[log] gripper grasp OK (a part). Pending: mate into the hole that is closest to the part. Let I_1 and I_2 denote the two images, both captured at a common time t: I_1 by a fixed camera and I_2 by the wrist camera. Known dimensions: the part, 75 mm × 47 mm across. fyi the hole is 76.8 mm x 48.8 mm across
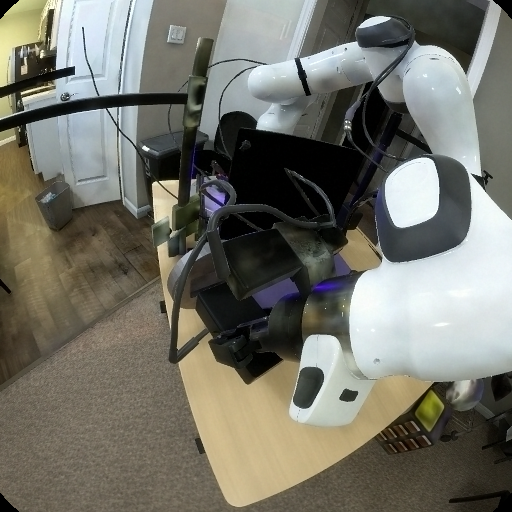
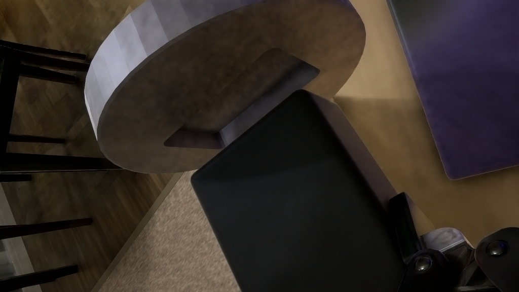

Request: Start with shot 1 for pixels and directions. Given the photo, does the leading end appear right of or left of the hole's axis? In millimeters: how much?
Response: left, 4.7 mm
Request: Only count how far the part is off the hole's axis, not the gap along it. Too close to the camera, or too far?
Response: Too far.
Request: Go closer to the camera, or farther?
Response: Closer.
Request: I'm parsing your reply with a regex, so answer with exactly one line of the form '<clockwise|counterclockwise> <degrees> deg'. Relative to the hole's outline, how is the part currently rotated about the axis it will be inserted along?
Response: clockwise 3 deg
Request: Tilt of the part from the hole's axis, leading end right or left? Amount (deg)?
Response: left, 1°
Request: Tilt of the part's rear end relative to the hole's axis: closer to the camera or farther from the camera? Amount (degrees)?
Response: farther, 3°
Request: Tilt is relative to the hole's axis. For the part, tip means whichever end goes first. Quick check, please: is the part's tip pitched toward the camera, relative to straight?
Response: Yes
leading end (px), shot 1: (215, 292)
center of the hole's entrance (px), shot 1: (212, 281)
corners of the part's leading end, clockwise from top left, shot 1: (196, 292), (237, 276), (231, 292), (194, 308)
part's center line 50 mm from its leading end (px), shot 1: (233, 317)
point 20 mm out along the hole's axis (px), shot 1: (218, 291)
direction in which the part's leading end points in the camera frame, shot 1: [-0.59, -0.68, 0.45]
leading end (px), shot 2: (261, 137)
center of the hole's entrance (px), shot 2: (242, 108)
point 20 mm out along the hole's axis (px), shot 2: (258, 141)
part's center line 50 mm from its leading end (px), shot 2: (311, 225)
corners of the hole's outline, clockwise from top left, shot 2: (159, 146), (272, 44), (323, 71), (222, 149)
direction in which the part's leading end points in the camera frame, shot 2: [-0.46, -0.83, 0.31]
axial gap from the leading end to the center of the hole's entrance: 15.7 mm
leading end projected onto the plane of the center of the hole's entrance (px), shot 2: (249, 112)
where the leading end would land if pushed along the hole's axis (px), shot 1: (210, 285)
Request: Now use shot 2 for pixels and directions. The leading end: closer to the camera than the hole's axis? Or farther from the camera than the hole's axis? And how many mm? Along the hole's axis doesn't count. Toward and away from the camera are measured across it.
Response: farther, 7.6 mm
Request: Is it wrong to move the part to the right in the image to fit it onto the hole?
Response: Yes
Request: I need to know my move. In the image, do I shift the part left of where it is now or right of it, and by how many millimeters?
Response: Left of it, 2.3 mm
